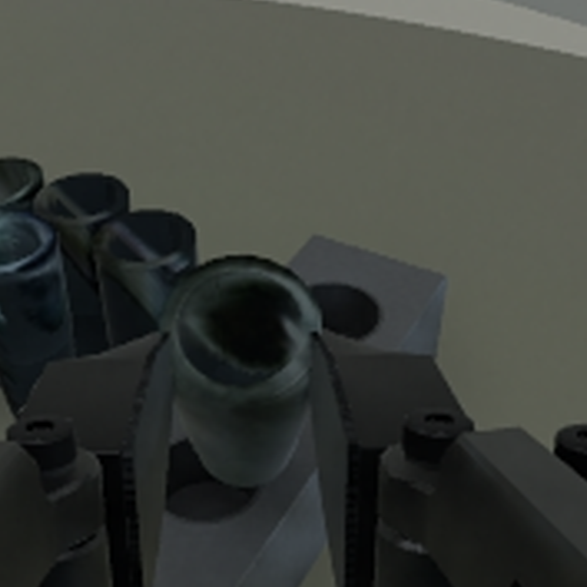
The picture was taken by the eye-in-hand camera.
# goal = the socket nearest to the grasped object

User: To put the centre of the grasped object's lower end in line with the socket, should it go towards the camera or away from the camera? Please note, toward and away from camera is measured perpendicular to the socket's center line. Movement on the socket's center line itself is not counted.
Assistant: Towards

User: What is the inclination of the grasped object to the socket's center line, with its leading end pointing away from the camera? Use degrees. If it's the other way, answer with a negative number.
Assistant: 24.1

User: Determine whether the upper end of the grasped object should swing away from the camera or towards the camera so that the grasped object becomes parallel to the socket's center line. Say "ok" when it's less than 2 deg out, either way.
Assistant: Away
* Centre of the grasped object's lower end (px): [245, 441]
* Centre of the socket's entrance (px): [204, 476]
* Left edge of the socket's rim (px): [148, 480]
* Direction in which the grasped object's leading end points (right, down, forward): [-0.04, 0.39, 0.92]
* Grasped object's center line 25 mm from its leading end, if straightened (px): [241, 345]
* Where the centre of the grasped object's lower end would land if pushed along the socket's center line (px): [246, 465]
